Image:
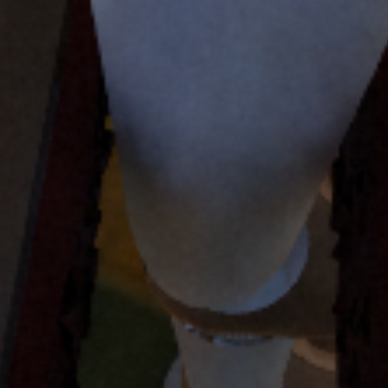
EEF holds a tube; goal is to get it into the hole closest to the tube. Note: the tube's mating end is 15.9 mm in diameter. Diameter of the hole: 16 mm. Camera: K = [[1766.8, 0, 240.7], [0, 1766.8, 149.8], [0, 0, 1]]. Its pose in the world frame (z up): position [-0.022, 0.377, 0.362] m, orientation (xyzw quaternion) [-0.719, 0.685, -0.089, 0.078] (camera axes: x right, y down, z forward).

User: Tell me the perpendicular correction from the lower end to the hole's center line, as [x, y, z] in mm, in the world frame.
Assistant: [0.6, -2.5, 0.0]
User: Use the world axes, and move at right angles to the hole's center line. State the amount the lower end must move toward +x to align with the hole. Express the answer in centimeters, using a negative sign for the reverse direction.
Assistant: +0.06
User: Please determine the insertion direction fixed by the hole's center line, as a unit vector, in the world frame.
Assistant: [0.00, 0.00, -1.00]
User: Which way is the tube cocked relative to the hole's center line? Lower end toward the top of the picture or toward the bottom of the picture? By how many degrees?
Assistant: Up, 1.4 degrees
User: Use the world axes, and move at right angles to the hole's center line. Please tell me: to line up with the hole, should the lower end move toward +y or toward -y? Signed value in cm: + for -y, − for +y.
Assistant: +0.25
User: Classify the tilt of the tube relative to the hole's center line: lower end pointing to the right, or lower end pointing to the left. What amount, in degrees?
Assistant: Left, 1.0 degrees
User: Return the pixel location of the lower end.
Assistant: (211, 239)
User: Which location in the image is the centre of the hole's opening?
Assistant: (234, 239)
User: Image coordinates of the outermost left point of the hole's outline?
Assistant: (158, 238)
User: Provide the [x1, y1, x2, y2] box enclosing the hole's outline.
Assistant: [160, 166, 309, 313]
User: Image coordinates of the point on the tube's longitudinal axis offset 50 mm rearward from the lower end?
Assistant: (224, 140)
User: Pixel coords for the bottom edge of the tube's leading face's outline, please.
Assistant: (210, 310)
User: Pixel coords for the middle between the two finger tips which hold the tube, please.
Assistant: (229, 79)
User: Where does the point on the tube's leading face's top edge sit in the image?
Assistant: (211, 170)
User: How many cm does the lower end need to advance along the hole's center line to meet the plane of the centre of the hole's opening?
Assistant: Unclear from nearly end-on: about 0.00 to 1.30 cm. A side view would help.
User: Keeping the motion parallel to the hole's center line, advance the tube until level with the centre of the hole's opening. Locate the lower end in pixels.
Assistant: (210, 243)
